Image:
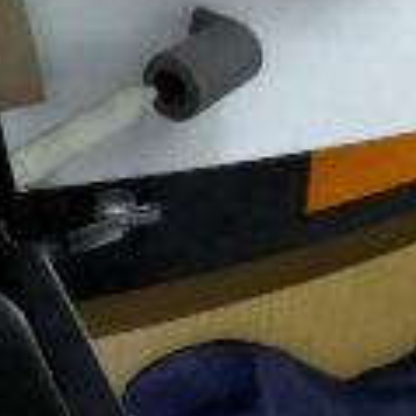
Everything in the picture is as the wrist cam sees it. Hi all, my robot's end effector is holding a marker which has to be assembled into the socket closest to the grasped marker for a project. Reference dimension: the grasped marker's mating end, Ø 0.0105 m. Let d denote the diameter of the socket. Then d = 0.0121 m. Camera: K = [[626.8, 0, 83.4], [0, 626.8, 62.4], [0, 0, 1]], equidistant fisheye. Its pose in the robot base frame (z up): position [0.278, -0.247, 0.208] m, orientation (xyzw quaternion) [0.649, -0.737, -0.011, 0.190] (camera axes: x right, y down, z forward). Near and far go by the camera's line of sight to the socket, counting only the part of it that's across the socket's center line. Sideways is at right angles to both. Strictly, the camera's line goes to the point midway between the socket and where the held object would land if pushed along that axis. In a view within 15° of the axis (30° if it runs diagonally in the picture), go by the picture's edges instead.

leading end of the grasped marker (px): [154, 91]
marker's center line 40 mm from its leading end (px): [52, 149]
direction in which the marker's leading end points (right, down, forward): [0.74, -0.36, 0.57]
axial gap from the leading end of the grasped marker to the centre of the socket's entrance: 4 mm
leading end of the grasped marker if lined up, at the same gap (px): [161, 93]
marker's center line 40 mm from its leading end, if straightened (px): [56, 145]
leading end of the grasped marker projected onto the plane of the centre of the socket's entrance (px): [163, 86]
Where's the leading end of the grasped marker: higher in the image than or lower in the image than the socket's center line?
higher
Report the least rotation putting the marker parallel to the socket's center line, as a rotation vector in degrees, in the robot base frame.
[3, 1, -2]
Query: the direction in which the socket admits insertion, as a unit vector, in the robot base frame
[0.07, -0.88, -0.47]
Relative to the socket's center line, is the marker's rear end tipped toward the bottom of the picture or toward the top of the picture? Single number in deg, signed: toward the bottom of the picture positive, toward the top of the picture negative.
1
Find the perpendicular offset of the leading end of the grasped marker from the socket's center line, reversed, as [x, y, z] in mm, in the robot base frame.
[-0.3, -1.3, 2.4]
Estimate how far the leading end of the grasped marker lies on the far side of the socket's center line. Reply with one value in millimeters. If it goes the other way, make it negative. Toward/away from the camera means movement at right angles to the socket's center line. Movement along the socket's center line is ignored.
2
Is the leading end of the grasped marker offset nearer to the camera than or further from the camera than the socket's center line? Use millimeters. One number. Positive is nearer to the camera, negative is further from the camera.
-2
